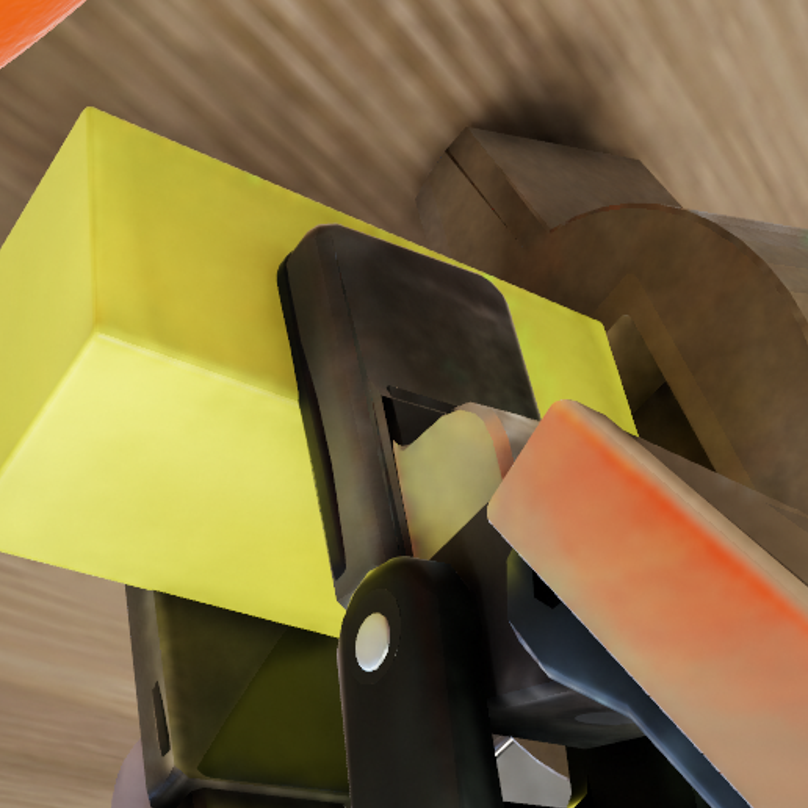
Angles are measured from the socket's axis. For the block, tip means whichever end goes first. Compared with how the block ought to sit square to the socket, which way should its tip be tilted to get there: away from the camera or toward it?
Away from the camera
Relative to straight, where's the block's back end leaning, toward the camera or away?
It's leaning away from the camera.
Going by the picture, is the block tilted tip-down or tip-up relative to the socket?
tip-down
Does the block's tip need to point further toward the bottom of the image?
No
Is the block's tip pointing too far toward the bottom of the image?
Yes
